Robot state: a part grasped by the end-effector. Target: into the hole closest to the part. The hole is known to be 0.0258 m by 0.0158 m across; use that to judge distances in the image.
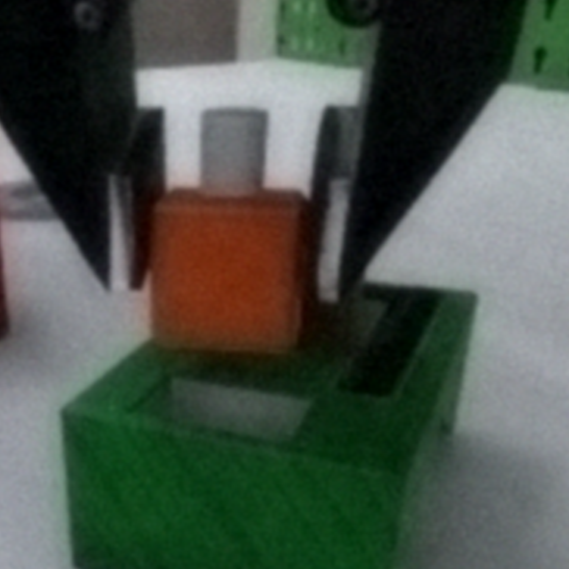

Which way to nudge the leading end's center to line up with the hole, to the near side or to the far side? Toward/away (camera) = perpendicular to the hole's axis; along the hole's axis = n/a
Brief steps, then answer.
Leading end at [224, 338], hole at [223, 404]
Gap along the axis ≈ 8.8 mm
Pushed straight in, it lands at [222, 385]
Its miss has a component of 18.5 px to the far side
Scale that way ≈ 2.49 px/mm
Offset = 18.5 / 2.49 = 7.4 mm
Answer: near side
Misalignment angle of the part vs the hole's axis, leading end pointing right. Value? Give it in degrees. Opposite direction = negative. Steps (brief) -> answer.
Leading end at [224, 338]
30 mm back along its center line: [232, 152]
If it were straight, that would be at [229, 153]
The difference has a component of 3.1 px right
At about 6.65 px/mm, that's 3.1 / 6.65 = 0.5 mm
Its upper end leans asin(0.5 / 30) = 1° that way, so its leading end points left
Answer: -1
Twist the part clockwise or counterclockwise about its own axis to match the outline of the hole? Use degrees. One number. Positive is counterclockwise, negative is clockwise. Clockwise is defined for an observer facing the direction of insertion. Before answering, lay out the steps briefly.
Across its leading end, its midline runs from [157, 334] to [293, 342]
Matched to the hole, that would run from [162, 329] to [290, 348]
So it's rolled about 14° counterclockwise
Answer: -14
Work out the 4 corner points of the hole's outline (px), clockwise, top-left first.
[130, 410], [170, 373], [315, 397], [286, 440]
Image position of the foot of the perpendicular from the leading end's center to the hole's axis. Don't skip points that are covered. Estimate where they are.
[224, 355]
